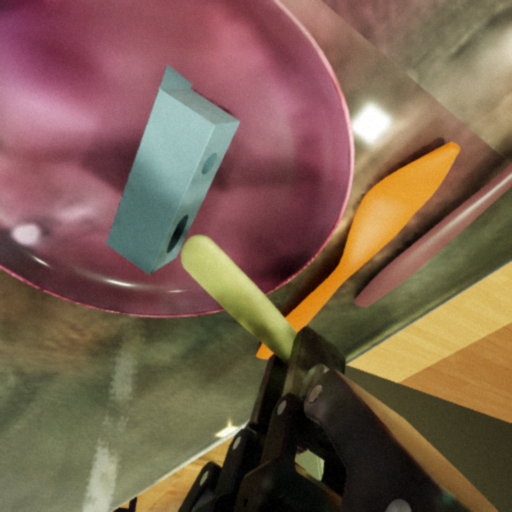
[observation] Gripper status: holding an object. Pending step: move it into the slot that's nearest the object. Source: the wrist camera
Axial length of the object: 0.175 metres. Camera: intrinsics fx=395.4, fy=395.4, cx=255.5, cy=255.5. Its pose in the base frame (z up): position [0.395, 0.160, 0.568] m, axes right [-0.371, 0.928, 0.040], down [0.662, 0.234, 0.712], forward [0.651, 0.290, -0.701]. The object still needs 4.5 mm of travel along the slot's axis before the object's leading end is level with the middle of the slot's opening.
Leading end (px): (185, 242)
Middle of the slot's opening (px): (177, 234)
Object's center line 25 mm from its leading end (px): (224, 282)
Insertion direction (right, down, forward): [-0.81, -0.57, 0.11]
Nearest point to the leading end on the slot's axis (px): (185, 240)
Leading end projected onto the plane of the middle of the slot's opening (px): (177, 236)
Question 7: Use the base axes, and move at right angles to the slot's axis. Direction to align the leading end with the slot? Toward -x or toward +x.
-x
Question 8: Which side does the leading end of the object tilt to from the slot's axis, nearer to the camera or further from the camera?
Further
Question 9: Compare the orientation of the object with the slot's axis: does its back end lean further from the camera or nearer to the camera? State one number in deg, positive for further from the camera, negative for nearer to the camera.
-2
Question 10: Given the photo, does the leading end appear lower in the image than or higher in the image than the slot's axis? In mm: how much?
0.7 mm lower
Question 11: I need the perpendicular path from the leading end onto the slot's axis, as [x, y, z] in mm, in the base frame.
[-1.9, -0.5, 0.8]
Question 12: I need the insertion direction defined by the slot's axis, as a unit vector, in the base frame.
[0.00, -0.86, -0.52]
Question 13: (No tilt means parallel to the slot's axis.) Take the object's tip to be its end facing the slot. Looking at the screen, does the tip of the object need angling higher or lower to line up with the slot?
Lower
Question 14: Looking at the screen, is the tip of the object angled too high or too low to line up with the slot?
Too high
